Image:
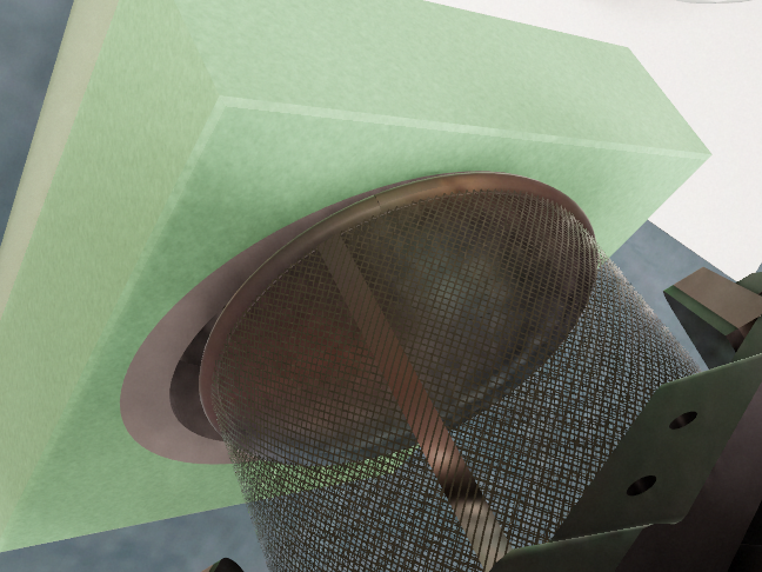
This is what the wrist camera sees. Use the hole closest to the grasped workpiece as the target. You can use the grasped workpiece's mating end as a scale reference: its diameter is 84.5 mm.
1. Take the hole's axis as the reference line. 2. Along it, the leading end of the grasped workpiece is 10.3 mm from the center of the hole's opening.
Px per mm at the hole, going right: 4.5
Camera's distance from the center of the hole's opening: 20.4 cm
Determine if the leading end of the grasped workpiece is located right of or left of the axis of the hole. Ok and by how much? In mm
Right, 9.0 mm
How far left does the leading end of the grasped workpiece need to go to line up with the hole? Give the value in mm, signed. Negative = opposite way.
9.0
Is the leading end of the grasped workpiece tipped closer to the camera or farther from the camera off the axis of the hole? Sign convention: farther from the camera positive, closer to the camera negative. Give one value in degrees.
9
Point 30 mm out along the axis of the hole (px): [417, 457]
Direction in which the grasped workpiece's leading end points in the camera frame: [-0.36, -0.74, 0.57]
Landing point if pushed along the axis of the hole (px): [383, 292]
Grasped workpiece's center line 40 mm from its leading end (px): [489, 501]
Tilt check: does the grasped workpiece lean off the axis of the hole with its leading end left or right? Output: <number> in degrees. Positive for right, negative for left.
1
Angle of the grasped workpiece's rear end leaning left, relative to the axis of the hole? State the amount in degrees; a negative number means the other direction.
1
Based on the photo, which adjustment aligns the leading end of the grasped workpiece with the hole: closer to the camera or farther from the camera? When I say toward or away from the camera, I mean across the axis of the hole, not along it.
Farther
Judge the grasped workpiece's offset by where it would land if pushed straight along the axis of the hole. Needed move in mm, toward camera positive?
-15.3 mm
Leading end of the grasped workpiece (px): [404, 332]
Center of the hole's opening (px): [360, 339]
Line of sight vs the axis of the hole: 65°
